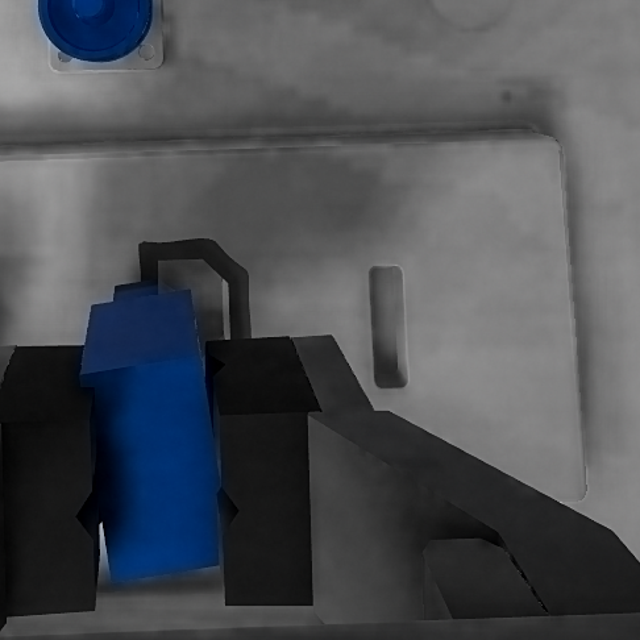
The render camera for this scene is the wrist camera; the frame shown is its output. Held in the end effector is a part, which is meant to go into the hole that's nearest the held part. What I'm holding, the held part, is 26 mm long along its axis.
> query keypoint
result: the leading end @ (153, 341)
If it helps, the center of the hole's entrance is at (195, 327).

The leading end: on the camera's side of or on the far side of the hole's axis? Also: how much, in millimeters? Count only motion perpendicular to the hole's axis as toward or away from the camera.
0.0 mm
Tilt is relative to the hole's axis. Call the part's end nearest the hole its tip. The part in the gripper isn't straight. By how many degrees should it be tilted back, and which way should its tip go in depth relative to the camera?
4°, tip away from the camera
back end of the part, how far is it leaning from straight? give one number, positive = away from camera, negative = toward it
+4°
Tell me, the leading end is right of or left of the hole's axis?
Left
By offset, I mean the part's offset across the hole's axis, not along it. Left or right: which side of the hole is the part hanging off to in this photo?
left
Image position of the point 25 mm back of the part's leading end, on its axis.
(156, 462)
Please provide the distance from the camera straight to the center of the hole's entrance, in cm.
11.2 cm
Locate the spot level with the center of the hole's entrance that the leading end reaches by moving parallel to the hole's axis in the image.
(153, 331)
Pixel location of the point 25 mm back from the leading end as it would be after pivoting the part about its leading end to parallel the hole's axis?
(155, 446)
